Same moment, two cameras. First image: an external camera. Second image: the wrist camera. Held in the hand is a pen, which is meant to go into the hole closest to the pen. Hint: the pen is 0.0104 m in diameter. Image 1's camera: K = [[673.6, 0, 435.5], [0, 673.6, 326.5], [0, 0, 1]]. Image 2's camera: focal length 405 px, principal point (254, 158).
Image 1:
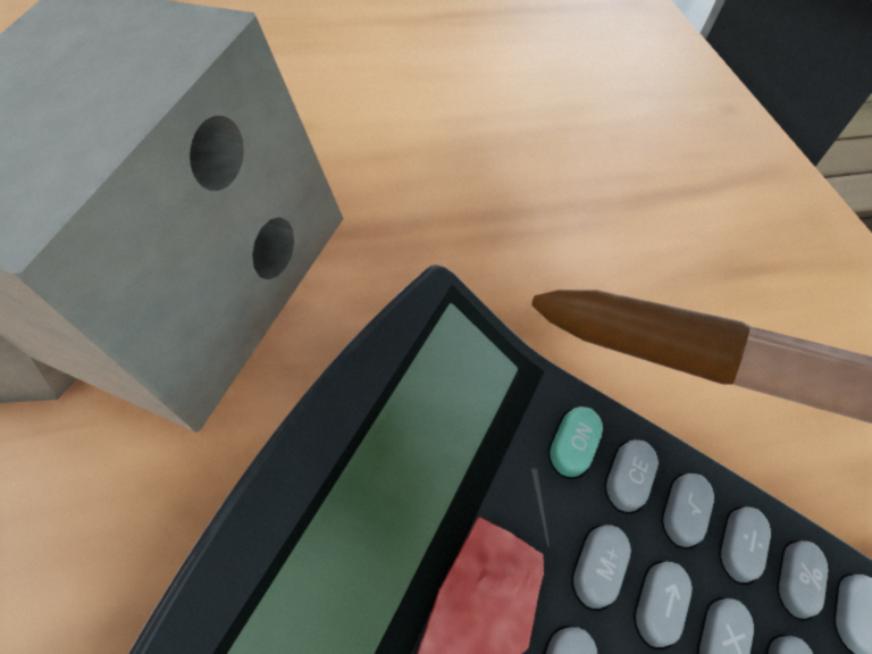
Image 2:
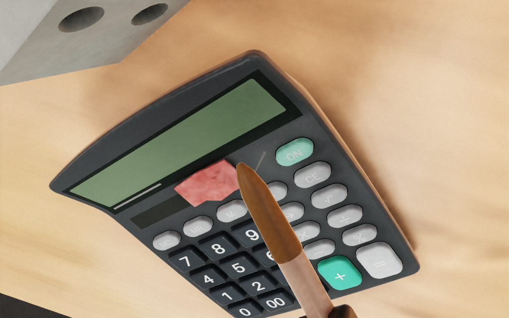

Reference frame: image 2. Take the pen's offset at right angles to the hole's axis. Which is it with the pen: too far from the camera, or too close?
Too close to the camera, 3.7 mm.
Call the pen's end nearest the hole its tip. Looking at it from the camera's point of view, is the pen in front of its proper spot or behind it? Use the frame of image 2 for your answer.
front
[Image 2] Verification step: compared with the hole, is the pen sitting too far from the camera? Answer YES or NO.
NO
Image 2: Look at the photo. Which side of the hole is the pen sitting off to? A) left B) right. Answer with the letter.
B
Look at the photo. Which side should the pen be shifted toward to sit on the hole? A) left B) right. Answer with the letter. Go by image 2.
A
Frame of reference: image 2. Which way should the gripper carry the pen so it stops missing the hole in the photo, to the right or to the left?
It should carry it to the left.
